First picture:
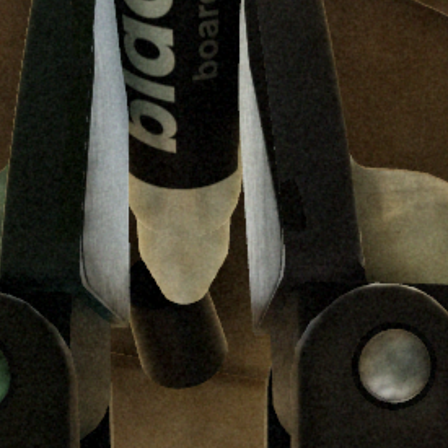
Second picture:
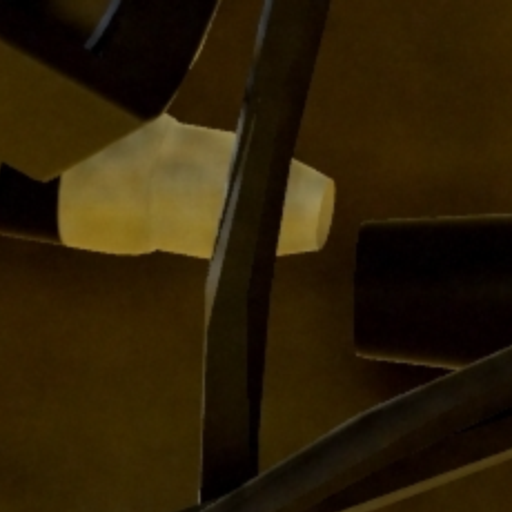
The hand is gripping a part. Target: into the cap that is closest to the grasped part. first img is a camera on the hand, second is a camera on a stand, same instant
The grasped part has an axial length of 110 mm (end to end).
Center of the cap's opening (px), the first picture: [161, 279]
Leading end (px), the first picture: [184, 286]
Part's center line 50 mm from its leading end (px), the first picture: [179, 7]
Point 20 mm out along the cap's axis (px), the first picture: [135, 197]
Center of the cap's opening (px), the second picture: [361, 288]
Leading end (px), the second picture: [325, 214]
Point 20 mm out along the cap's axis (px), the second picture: [183, 282]
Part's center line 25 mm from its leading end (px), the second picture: [110, 176]
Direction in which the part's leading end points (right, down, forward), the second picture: [0.97, 0.18, -0.15]
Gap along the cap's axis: 4.3 mm
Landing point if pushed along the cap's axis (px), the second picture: [363, 215]
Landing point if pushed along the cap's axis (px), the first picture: [188, 302]

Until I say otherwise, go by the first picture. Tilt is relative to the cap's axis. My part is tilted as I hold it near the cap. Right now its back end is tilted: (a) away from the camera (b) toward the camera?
b

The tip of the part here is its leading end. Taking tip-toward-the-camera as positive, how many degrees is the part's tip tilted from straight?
-3 degrees

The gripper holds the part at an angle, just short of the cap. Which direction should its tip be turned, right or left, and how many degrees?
Right, 10 degrees

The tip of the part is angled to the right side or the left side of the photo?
It is angled to the left side.

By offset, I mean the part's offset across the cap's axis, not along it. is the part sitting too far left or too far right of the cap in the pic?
too far right

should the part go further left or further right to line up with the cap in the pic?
further left

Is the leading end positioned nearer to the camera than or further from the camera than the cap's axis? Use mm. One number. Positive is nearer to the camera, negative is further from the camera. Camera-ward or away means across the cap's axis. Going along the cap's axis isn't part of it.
7.3

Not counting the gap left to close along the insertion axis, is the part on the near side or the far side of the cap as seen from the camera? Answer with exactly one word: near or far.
near

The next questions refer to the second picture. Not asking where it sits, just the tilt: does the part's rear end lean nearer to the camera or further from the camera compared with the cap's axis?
Further

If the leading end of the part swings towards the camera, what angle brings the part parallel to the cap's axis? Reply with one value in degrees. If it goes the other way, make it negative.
-6
